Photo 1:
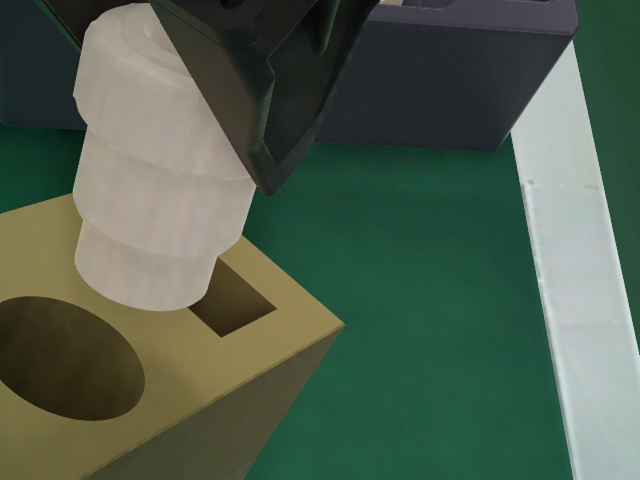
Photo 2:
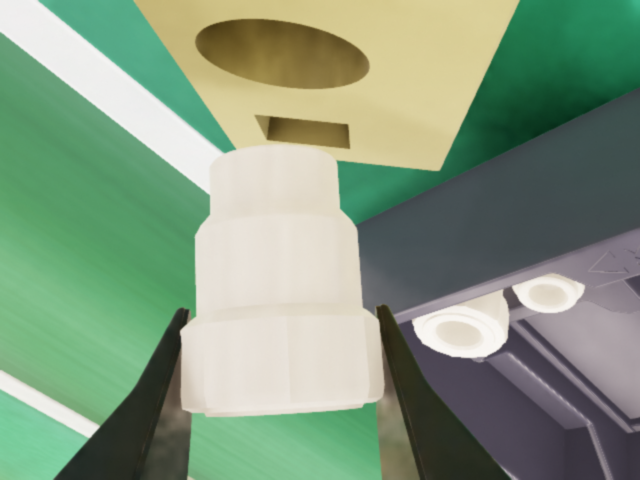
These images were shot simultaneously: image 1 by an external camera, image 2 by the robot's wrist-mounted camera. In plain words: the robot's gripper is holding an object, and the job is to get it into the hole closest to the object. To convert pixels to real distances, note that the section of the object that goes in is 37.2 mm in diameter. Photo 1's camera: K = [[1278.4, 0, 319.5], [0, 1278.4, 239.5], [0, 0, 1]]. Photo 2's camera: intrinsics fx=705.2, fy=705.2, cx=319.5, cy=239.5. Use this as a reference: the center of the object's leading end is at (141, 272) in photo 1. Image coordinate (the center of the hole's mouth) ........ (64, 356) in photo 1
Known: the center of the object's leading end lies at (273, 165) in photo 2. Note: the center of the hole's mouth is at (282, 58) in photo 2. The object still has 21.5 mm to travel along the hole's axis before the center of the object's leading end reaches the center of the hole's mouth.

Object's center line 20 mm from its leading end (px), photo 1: (162, 196)
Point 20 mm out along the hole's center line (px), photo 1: (99, 289)
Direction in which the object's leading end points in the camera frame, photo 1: [-0.29, 0.83, 0.47]
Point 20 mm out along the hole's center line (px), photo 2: (270, 145)
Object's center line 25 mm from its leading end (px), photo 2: (278, 269)
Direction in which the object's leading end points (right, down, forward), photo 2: [-0.06, -0.98, 0.21]
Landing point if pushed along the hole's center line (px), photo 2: (285, 78)
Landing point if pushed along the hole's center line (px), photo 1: (103, 342)
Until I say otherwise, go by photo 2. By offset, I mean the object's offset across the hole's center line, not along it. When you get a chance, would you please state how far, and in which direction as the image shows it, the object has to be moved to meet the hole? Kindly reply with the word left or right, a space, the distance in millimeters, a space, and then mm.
left 1 mm
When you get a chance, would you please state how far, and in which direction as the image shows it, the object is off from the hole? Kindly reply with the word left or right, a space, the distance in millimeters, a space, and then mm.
right 1 mm
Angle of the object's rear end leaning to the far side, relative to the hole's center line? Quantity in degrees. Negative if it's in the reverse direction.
-6
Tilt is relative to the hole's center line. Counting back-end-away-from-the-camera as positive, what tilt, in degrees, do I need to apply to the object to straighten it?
6 degrees
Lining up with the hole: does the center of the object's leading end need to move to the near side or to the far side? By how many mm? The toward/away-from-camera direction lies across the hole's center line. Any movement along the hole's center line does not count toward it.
13 mm to the near side
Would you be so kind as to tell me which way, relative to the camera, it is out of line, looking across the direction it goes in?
Away from the camera
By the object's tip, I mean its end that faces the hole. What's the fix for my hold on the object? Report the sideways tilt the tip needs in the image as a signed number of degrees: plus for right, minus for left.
10°
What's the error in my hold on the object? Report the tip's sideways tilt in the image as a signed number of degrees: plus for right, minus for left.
-10°
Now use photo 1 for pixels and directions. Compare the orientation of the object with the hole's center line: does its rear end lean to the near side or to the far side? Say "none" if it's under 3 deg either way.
none
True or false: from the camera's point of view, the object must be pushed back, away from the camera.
False
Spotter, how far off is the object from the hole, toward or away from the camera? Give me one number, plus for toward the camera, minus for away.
-11 mm
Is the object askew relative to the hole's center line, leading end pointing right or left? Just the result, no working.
Right
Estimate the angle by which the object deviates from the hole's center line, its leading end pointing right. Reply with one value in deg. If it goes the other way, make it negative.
12
